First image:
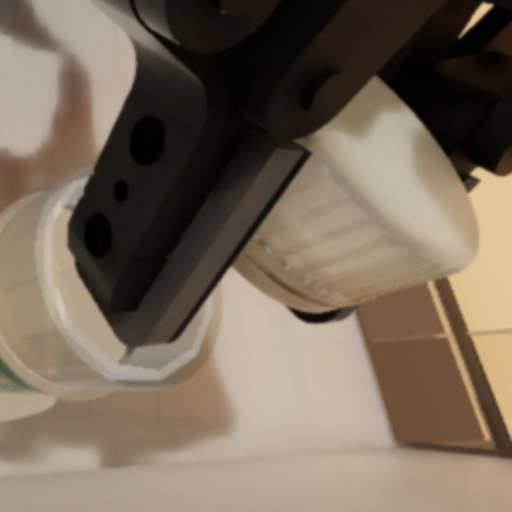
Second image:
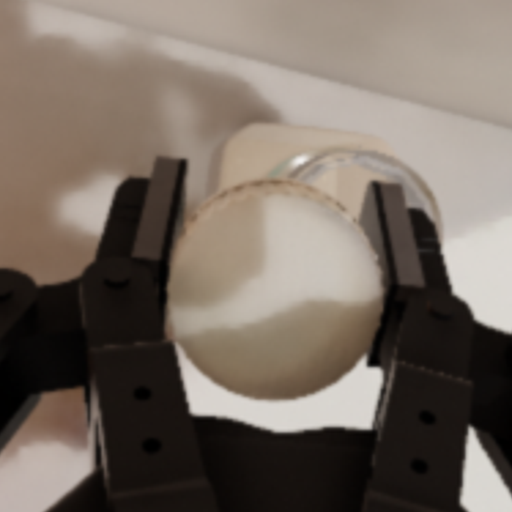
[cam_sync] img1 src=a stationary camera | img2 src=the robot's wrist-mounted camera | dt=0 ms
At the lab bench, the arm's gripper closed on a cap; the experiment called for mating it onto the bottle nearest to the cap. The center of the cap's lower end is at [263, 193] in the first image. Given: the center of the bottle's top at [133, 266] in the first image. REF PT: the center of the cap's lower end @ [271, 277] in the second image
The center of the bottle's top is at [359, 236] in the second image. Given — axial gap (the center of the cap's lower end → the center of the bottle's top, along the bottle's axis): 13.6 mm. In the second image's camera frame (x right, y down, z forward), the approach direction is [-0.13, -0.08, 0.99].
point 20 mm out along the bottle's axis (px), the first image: [227, 236]
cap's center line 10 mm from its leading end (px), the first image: [318, 165]
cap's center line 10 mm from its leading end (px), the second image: [274, 289]
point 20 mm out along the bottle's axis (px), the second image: [380, 244]
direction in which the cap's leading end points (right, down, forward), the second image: [-0.07, -0.18, 0.98]
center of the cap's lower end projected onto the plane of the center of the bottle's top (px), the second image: [265, 269]
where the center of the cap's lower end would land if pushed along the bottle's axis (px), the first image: [204, 216]
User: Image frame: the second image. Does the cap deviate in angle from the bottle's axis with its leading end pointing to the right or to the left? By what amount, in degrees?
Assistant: 3° right
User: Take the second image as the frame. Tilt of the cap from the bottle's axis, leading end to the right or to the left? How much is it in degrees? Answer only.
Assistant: 3° right
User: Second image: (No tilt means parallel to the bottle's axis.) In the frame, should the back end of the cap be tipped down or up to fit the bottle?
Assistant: up
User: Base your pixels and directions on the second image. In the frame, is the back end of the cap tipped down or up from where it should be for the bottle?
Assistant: down
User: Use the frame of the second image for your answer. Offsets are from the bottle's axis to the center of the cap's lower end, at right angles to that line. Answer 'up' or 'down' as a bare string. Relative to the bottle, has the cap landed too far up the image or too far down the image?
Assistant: down
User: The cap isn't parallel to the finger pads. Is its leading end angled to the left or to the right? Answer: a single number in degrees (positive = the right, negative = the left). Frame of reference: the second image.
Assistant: 0
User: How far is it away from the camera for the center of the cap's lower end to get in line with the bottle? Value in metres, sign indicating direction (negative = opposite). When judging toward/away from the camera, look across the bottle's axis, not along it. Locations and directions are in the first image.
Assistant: -0.0218
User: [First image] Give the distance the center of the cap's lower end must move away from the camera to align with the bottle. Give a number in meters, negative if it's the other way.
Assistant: -0.0218
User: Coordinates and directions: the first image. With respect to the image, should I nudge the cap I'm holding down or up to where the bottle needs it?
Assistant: down
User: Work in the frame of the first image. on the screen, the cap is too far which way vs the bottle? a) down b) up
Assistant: b
